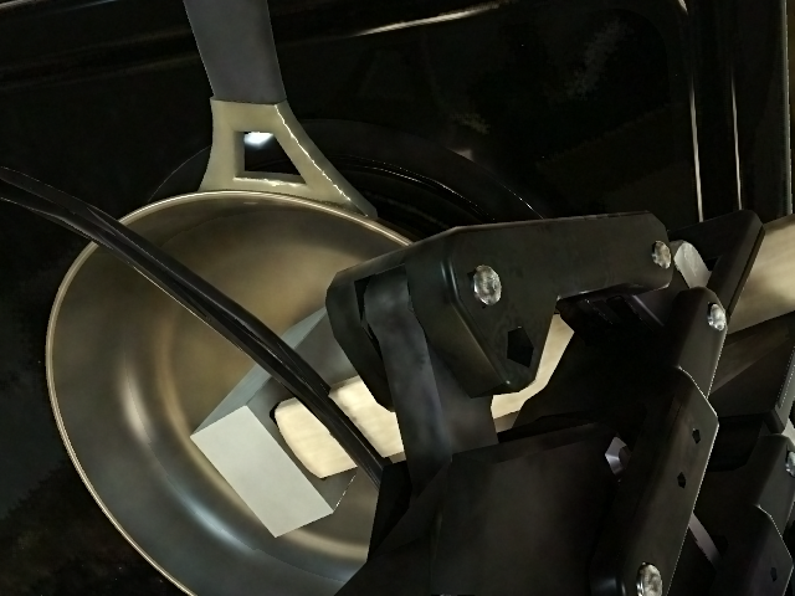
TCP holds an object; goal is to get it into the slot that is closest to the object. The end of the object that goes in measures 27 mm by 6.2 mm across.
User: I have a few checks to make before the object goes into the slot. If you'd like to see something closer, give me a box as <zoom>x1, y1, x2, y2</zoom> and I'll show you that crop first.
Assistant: <zoom>190, 350, 390, 550</zoom>
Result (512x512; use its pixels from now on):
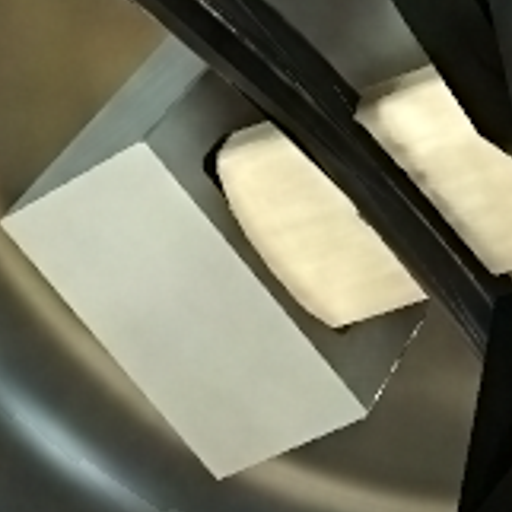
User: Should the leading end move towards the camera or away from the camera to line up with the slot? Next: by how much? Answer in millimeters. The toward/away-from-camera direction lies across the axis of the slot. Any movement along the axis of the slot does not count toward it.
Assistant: away, 4.5 mm
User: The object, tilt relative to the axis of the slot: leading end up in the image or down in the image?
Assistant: up
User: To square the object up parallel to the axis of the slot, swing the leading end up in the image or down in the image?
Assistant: down
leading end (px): (262, 238)
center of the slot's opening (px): (284, 234)
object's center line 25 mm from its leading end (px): (420, 181)
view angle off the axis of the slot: 48.2°
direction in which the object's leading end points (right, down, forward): [-0.80, 0.35, 0.48]
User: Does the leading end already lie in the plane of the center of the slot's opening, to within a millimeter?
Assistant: yes
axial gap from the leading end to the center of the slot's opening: 0.6 mm
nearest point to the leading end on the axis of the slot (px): (287, 232)
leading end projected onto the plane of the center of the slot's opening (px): (258, 239)
